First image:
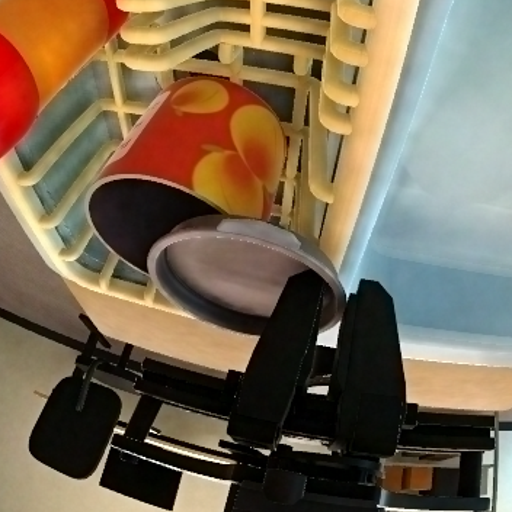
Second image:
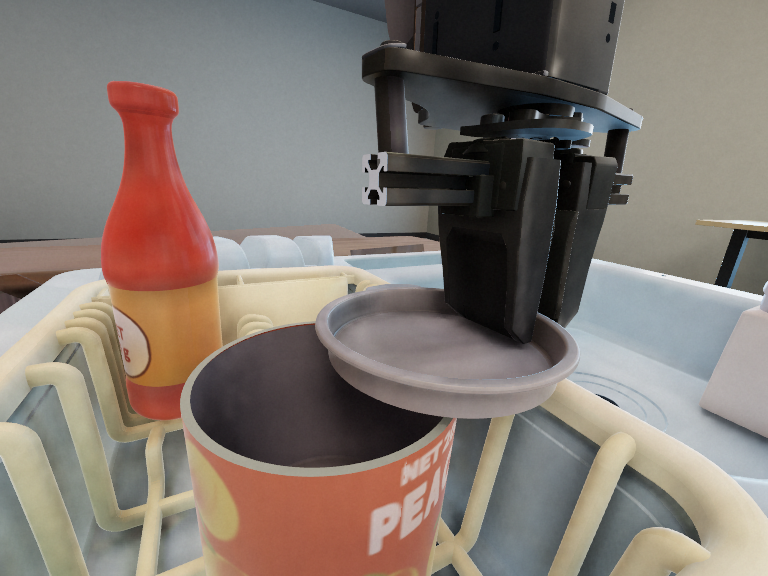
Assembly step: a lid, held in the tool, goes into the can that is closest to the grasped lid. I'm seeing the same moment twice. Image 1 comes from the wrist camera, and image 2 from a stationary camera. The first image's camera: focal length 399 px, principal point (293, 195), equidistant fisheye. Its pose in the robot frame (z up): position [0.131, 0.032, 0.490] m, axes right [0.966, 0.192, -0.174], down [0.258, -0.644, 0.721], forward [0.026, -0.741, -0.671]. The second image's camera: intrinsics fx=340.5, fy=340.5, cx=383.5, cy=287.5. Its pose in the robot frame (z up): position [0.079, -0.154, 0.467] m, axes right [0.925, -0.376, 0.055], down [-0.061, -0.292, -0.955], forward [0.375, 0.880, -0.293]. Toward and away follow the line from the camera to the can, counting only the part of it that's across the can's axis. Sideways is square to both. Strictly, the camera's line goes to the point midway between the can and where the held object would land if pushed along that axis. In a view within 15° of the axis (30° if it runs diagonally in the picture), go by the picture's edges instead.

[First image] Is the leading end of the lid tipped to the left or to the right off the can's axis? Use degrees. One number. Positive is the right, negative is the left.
0

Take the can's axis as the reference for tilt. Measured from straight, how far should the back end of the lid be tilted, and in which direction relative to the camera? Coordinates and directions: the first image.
2°, away from the camera

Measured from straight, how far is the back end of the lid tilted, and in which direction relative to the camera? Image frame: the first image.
2°, toward the camera
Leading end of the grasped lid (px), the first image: (249, 274)
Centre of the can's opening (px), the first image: (167, 241)
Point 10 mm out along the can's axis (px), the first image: (156, 266)
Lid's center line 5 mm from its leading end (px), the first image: (245, 286)
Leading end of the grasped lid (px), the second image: (437, 349)
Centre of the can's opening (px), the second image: (329, 371)
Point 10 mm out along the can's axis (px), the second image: (329, 333)
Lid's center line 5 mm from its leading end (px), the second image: (439, 332)
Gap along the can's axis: 2 mm
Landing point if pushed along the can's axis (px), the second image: (436, 357)
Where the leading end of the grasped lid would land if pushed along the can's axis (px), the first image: (251, 268)

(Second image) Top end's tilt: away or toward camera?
away

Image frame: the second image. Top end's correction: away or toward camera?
toward
